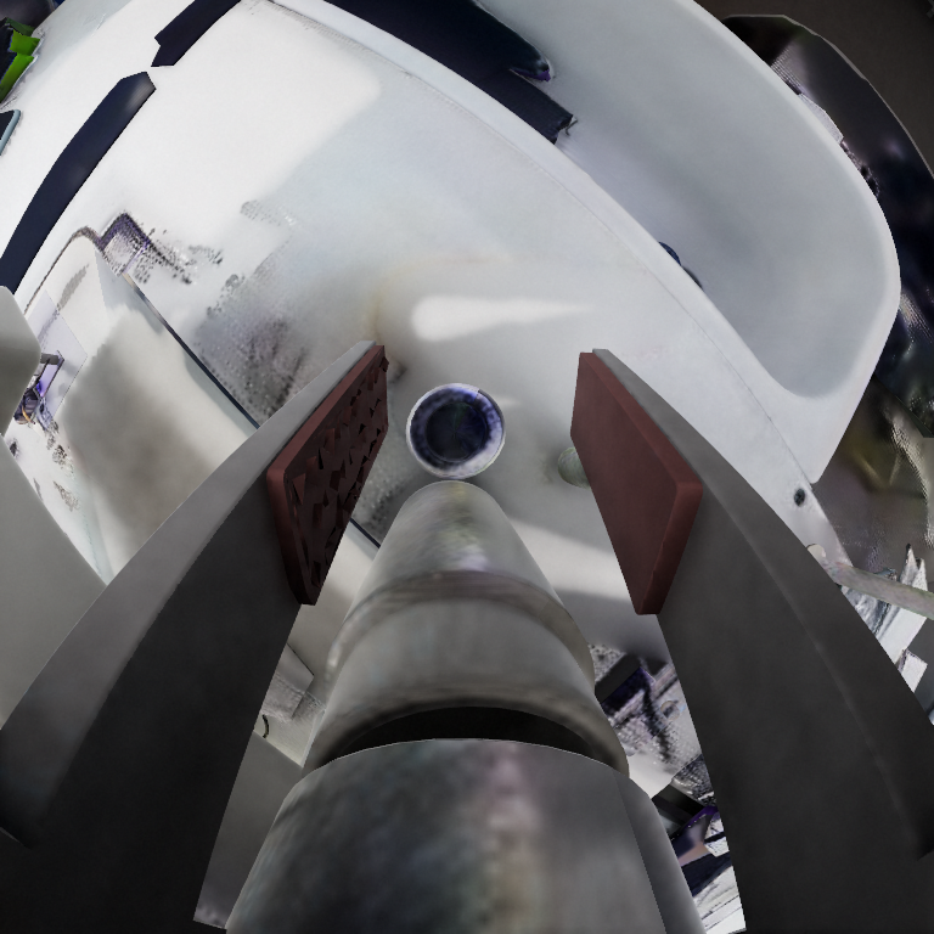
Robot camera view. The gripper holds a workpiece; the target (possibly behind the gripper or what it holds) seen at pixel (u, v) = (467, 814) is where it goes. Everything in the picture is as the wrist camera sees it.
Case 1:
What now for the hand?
Swing the workpiece's back end 4° right, pivoting on its leading end. Shift the workpiece 10.0 mm closer to the camera. Then guide it straight on.
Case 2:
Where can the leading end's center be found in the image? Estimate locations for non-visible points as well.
(468,865)
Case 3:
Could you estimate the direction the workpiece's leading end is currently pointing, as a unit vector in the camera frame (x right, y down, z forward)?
[0.02, -0.13, 0.99]
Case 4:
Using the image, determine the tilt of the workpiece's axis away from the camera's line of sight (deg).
57°
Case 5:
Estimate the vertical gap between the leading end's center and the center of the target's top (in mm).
4.1 mm
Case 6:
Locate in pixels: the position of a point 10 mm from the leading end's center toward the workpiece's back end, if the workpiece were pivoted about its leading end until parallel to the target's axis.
(472,912)
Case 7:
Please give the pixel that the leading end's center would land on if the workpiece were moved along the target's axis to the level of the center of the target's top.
(467,848)
